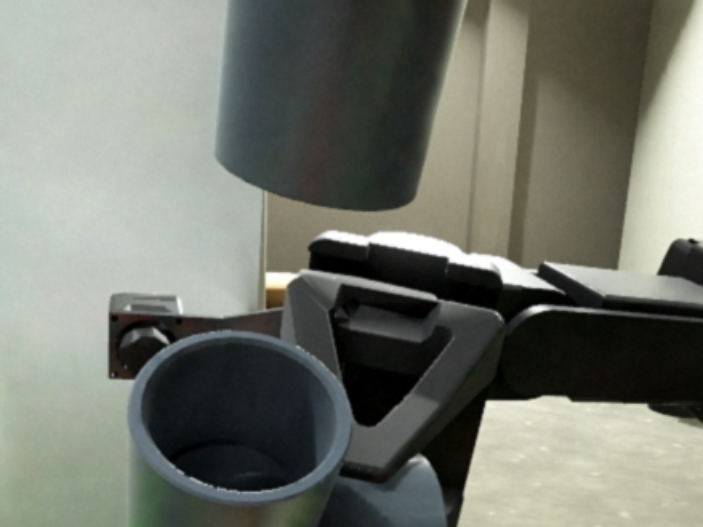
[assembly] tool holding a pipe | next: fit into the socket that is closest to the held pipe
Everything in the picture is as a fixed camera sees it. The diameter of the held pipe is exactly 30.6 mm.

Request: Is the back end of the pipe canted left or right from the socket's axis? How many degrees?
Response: Left, 3 deg
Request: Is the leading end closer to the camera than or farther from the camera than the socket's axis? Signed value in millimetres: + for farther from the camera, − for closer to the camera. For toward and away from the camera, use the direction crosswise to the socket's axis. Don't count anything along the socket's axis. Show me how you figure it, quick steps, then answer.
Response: Leading end at [317, 170], socket at [246, 408]
Gap along the axis ≈ 37.3 mm
Pushed straight in, it lands at [277, 341]
Its miss has a component of 71.8 px farther from the camera
Scale that way ≈ 4.09 px/mm
Offset = 71.8 / 4.09 = 17.6 mm
Answer: 17.6
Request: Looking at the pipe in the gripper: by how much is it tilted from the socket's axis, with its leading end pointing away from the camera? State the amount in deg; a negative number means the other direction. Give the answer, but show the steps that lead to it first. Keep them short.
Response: If it were straight, the pipe would be seen about 59° from end-on
It's seen about 73° from end-on
Its back end leans 73 - 59 = 14° farther from the camera, so its leading end points closer to the camera
Answer: -14
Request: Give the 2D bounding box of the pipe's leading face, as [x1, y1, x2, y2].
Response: [212, 135, 415, 212]
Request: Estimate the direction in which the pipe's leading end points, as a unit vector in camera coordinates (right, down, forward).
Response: [-0.24, 0.81, 0.54]
